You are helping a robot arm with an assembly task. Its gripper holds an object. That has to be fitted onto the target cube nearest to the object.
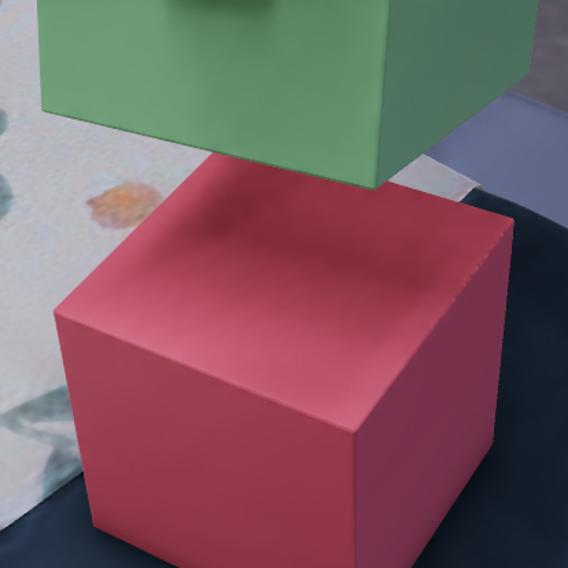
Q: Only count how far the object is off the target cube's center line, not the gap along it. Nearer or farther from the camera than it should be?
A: farther

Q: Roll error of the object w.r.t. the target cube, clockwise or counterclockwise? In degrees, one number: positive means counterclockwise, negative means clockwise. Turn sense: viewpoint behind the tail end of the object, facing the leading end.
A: 0.7

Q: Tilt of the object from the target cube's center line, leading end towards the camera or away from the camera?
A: Towards

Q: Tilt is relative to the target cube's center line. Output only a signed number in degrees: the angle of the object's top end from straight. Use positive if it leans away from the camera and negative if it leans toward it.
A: 14.1

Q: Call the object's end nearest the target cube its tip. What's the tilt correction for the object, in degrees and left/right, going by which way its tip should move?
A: 4.0° right

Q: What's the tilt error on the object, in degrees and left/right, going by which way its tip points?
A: 4.0° left

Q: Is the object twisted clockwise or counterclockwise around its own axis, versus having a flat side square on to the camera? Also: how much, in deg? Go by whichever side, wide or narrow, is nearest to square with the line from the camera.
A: Clockwise, 28.7 degrees

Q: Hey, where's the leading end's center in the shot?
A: (290, 93)

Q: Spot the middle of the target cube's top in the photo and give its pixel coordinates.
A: (285, 263)

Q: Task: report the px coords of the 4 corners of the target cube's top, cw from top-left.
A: (48, 310), (230, 130), (517, 217), (356, 434)

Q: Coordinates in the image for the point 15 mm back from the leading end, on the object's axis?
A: (293, 18)

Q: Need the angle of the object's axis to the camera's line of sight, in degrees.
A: 70.6 degrees

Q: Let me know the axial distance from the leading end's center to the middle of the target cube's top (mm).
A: 34.6 mm

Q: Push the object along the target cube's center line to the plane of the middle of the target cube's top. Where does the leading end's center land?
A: (295, 231)
